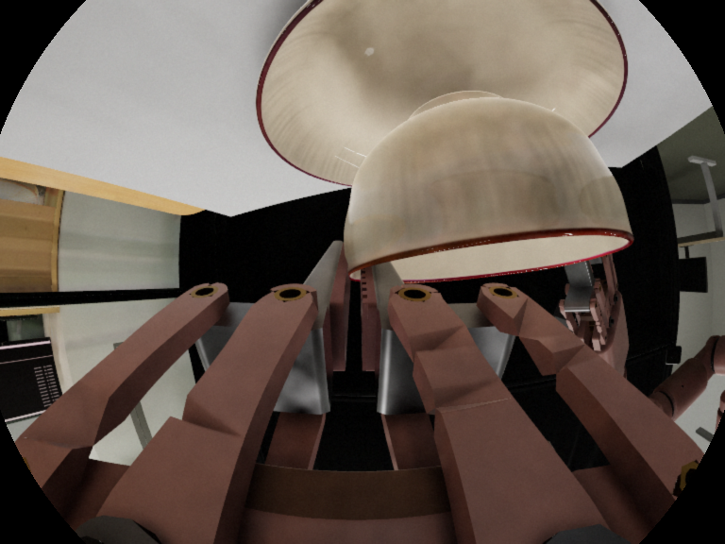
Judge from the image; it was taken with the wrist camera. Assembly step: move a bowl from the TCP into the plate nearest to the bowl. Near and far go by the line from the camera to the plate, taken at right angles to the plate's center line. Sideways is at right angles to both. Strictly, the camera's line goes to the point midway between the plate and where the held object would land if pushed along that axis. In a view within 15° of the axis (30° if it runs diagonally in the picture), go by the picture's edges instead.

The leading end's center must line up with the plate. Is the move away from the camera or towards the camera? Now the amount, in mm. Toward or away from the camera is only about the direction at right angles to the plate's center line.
Away, 4 mm
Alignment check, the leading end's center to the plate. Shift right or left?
Left
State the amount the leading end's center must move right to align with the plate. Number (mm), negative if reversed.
-3
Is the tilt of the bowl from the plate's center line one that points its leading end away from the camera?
Yes
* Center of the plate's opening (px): (455, 126)
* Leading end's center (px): (462, 129)
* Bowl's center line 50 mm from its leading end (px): (485, 230)
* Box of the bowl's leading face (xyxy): [402, 88, 518, 159]
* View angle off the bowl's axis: 56 degrees
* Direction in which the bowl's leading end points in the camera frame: [-0.07, -0.99, 0.13]
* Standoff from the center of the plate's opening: 5 mm
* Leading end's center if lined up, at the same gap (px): (457, 134)
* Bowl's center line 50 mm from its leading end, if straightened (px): (483, 232)
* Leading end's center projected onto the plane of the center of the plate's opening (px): (459, 120)
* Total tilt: 5 degrees
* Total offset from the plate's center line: 5 mm
